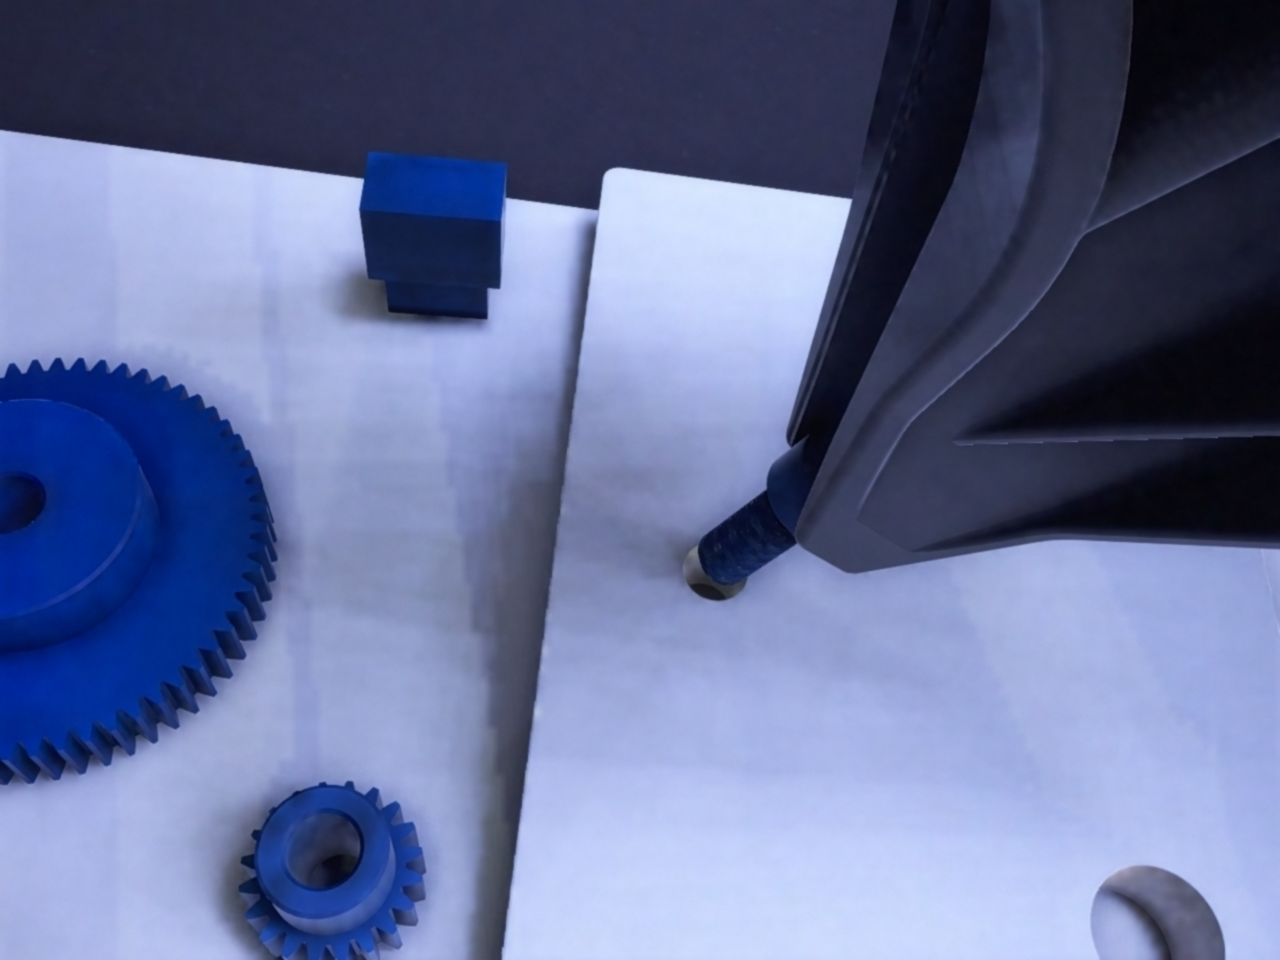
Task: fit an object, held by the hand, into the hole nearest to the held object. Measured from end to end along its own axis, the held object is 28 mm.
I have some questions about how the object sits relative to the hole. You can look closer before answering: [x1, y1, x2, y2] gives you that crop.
[640, 440, 810, 610]
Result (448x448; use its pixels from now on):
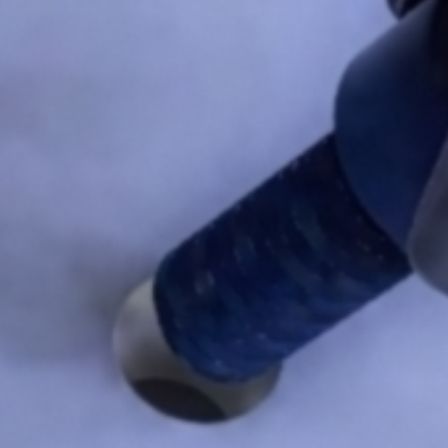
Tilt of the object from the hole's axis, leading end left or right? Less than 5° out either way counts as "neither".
left
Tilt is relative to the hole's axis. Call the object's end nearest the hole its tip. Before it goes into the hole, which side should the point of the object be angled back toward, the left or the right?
It should be angled back toward the right.
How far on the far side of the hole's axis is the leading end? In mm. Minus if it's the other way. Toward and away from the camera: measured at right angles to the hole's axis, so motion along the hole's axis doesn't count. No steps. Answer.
0.2
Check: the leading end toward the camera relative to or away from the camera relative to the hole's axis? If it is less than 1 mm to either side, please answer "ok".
ok
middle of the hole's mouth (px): [198, 344]
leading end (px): [211, 316]
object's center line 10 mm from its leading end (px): [318, 240]
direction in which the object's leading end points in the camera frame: [-0.49, 0.43, 0.76]
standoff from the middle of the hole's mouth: 3.0 mm
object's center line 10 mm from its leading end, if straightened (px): [243, 226]
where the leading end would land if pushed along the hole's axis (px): [202, 341]
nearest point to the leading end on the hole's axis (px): [207, 319]
